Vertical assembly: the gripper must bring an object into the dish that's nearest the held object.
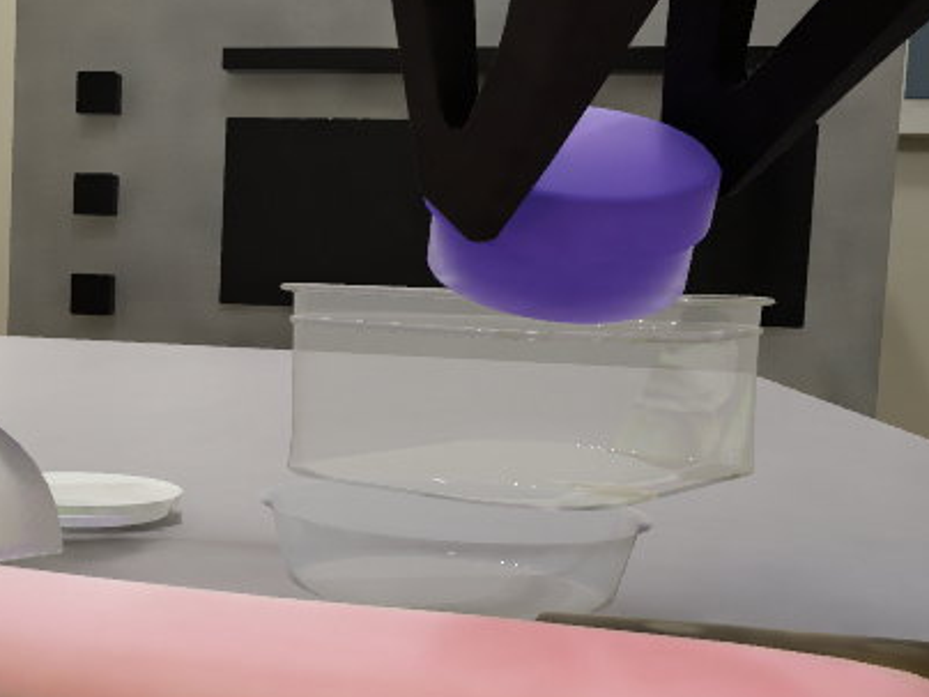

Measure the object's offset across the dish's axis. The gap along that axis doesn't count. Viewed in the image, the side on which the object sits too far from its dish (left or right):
Right

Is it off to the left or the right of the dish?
right

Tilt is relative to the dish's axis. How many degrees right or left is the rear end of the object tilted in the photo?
5° right.

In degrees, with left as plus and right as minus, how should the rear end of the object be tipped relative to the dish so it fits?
+5°

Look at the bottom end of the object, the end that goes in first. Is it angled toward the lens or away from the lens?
away

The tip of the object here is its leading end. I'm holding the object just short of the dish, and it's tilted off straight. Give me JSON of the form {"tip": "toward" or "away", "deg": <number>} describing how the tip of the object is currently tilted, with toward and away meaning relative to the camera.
{"tip": "away", "deg": 25}

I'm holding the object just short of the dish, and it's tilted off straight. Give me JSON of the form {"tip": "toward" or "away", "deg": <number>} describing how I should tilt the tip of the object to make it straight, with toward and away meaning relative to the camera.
{"tip": "toward", "deg": 25}

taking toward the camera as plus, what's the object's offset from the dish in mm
+3.4 mm

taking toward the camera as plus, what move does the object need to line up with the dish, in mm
-3.4 mm

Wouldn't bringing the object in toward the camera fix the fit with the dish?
No
